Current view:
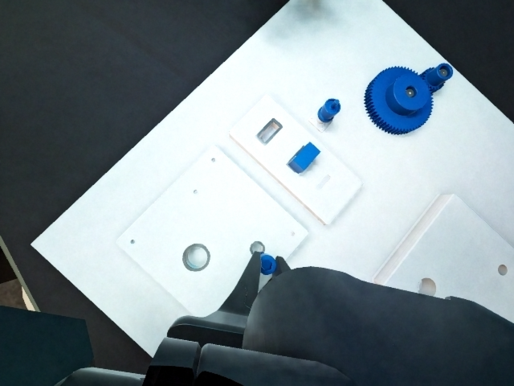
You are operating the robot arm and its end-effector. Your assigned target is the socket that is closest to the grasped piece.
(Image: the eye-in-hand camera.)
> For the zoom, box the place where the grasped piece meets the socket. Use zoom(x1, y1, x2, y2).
zoom(210, 200, 310, 300)
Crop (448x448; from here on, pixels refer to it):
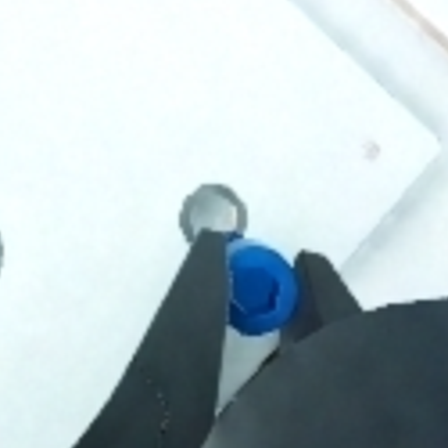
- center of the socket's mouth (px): [213, 219]
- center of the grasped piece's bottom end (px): [229, 255]
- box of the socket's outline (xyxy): [189, 194, 237, 244]
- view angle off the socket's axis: 12 deg
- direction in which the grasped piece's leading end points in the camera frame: [-0.13, 0.14, 0.98]
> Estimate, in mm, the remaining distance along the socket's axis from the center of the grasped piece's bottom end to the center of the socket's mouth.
Unclear from nearly end-on: about 0 to 11 mm. A look from the side would settle it.
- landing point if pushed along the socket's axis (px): [226, 249]
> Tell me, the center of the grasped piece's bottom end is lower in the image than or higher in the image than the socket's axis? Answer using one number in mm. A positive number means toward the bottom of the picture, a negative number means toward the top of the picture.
+5.4
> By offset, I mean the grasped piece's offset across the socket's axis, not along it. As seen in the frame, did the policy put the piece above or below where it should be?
Below
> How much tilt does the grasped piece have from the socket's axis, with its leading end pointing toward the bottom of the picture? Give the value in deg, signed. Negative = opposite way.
+3
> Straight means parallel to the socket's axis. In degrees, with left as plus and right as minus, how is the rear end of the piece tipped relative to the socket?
-3°
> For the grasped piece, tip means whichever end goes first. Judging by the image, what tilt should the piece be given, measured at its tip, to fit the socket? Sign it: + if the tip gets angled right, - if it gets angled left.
3°
